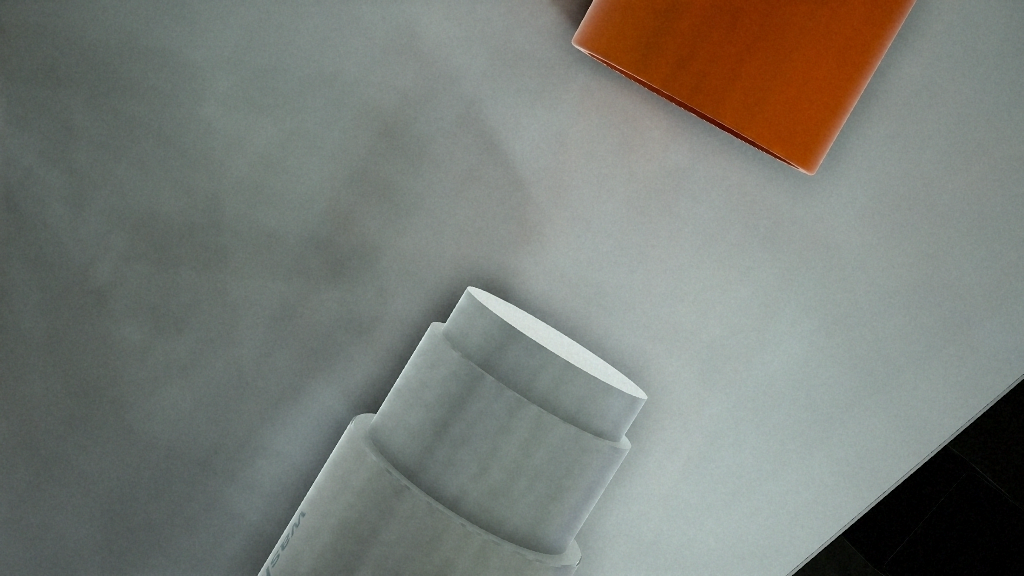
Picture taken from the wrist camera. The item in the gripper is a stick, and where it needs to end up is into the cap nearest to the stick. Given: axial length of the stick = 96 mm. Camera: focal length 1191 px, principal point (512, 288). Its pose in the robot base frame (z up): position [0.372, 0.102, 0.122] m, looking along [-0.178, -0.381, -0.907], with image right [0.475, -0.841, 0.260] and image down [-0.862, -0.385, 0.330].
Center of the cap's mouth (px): (690, 109)
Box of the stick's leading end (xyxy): [468, 286, 647, 399]
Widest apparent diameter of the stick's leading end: 210 px
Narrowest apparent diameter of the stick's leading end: 21 px
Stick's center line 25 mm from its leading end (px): (429, 549)
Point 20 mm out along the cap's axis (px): (592, 283)
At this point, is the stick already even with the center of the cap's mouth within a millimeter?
No
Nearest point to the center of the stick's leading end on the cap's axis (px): (562, 336)
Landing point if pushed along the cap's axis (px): (689, 108)
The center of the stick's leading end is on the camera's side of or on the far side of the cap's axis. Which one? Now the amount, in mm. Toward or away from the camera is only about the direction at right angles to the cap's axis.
Hard to tell from this view: somewhere between 9 mm to the camera's side and 9 mm to the far side. I'd look again from closer, or from another side.
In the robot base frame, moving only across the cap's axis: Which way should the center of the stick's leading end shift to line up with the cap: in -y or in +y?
-y
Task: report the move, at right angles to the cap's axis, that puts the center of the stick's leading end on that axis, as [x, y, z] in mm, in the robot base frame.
[0.0, -1.7, -3.1]
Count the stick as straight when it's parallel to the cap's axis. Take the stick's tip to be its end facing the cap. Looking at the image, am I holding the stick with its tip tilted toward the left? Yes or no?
No
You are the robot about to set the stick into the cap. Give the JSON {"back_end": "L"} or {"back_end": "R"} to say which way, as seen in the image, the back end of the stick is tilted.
{"back_end": "L"}
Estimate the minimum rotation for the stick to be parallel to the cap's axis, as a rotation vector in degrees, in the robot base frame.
[0, -4, 5]
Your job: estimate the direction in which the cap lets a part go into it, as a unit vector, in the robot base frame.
[1.00, 0.00, 0.00]
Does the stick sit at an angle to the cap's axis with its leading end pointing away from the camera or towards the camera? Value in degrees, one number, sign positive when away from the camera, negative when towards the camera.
6
